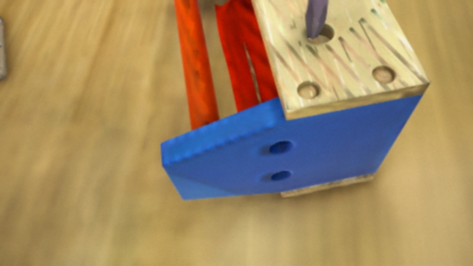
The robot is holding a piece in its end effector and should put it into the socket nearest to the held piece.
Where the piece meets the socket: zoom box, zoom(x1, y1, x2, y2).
zoom(260, 0, 360, 100)
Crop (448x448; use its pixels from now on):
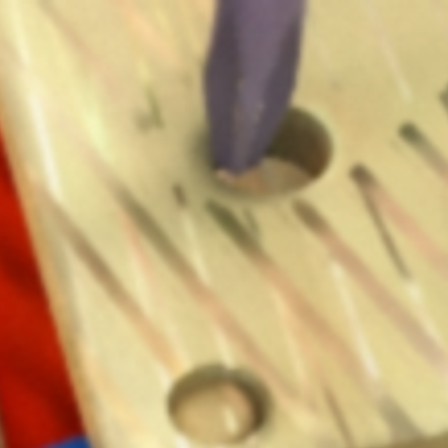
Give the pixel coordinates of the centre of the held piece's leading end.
(235, 165)
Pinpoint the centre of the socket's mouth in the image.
(269, 146)
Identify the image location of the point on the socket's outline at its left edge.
(207, 141)
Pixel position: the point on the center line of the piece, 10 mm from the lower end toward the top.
(246, 95)
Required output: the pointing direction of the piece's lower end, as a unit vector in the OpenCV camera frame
[0.05, 0.56, 0.83]
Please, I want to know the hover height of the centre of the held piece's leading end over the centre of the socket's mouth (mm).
2.8
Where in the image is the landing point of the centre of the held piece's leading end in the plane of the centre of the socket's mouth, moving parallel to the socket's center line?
(233, 183)
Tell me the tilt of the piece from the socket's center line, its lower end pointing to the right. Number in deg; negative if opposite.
-1
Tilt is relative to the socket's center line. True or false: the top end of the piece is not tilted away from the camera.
False
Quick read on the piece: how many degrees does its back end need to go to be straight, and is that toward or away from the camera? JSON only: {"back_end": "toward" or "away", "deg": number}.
{"back_end": "toward", "deg": 4}
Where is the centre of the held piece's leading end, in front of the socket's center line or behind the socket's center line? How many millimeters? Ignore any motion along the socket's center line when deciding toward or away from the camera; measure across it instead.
6.3 mm in front
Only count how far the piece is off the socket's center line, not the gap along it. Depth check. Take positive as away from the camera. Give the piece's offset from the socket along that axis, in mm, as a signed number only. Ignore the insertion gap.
-6.3
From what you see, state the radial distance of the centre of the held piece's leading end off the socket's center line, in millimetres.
7.2
